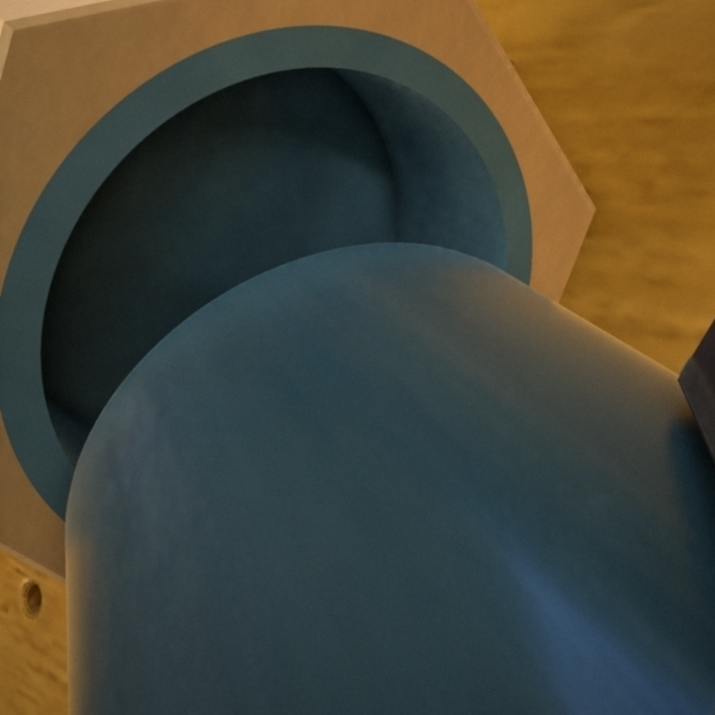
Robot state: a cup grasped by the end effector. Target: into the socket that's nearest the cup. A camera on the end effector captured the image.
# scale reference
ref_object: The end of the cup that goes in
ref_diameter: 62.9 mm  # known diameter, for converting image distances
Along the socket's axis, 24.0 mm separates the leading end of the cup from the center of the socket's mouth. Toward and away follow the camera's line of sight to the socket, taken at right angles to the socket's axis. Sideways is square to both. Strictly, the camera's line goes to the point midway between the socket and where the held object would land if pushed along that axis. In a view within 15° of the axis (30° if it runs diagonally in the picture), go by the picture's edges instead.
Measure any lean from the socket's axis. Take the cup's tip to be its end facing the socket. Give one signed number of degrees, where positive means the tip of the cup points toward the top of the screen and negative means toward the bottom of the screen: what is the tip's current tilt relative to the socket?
9
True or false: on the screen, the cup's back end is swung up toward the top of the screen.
False
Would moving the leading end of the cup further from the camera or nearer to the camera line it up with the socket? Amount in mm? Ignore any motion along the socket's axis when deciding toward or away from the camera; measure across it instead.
1.7 mm further
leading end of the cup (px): (335, 468)
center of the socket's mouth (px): (305, 323)
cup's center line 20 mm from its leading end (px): (418, 605)
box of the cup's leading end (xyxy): [66, 236, 552, 660]
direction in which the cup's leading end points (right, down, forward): [-0.44, -0.48, 0.76]
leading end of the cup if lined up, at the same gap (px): (406, 408)
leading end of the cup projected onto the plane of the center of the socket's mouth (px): (243, 373)
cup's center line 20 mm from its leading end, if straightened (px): (442, 578)
